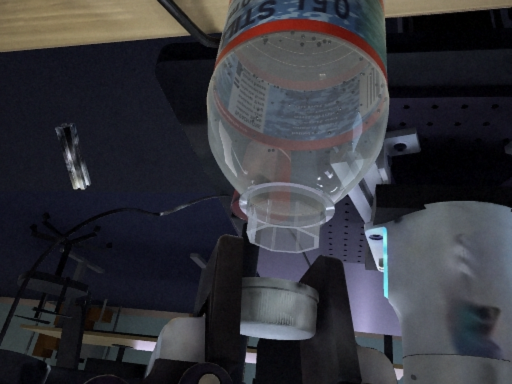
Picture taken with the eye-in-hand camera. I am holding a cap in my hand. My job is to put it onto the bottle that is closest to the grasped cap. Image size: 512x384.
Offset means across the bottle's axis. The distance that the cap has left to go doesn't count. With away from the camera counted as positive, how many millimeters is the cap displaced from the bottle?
6 mm
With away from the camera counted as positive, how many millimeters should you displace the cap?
-6 mm
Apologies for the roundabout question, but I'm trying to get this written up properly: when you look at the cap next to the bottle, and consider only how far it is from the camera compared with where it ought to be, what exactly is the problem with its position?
It's too far from the camera
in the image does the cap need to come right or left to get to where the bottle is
right
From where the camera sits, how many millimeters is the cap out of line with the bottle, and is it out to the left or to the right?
2 mm, to the left
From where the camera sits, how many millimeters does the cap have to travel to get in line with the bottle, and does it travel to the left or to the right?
2 mm, to the right
